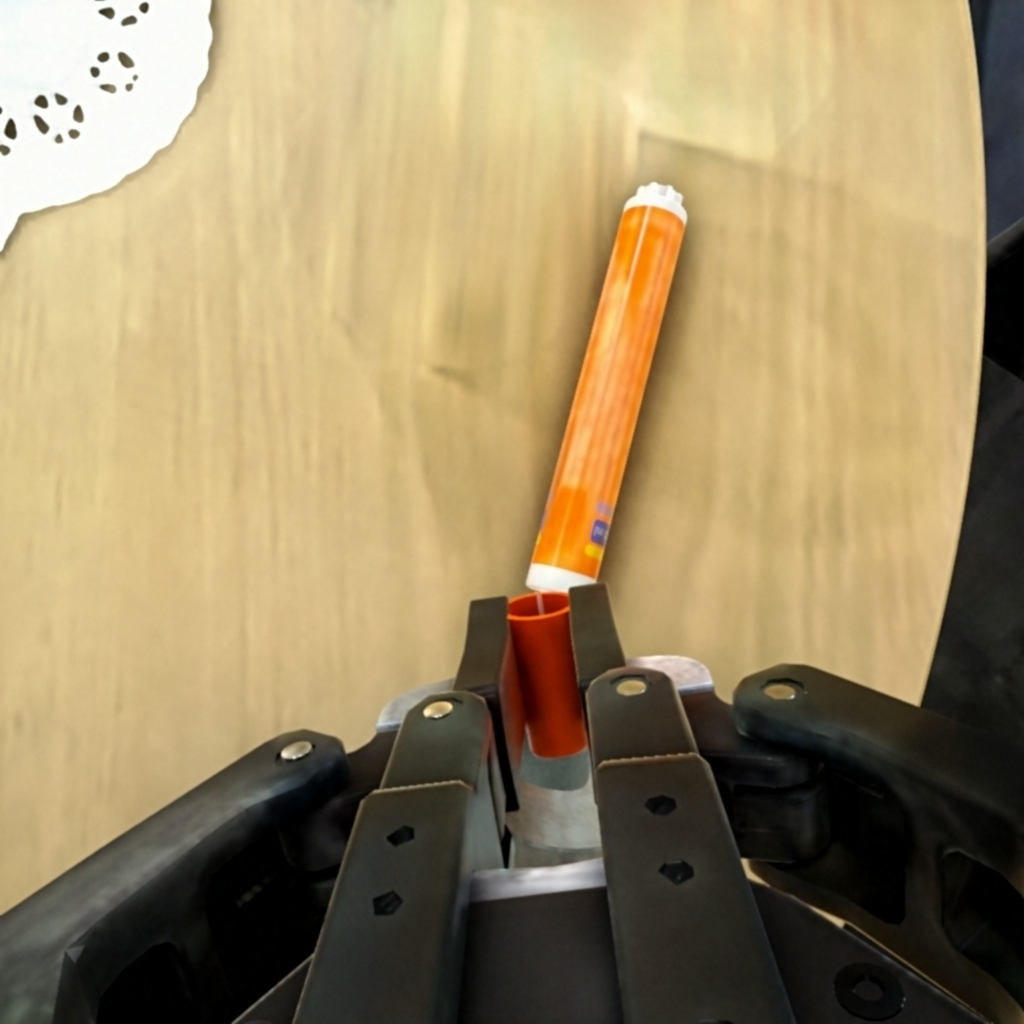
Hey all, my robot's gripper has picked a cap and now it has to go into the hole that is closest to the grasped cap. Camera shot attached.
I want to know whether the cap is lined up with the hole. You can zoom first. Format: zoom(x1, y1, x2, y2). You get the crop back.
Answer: zoom(390, 550, 750, 910)
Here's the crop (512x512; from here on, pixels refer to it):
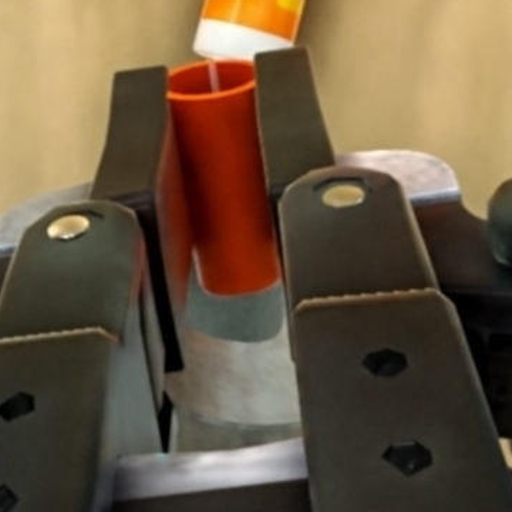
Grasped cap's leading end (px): (240, 277)
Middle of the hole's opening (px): (227, 297)
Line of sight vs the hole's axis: 48°
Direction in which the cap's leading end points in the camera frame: [0.15, 0.97, 0.20]
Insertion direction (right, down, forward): [-0.22, 0.86, 0.45]
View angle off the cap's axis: 63°
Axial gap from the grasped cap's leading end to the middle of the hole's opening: 5.3 mm
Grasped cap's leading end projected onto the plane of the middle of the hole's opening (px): (230, 306)
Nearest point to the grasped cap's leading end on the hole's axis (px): (237, 267)
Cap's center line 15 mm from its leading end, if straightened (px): (269, 188)
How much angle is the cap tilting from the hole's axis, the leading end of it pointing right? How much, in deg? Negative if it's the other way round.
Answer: 24
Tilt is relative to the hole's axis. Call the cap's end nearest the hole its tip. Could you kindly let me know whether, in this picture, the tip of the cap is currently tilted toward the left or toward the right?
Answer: The tip is tilted toward the right.
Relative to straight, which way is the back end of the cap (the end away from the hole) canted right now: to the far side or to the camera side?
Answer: Far side
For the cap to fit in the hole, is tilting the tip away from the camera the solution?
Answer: Yes
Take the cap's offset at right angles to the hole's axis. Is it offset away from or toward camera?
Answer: Toward
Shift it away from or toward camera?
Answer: Away
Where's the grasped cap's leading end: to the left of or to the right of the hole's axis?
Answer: Right
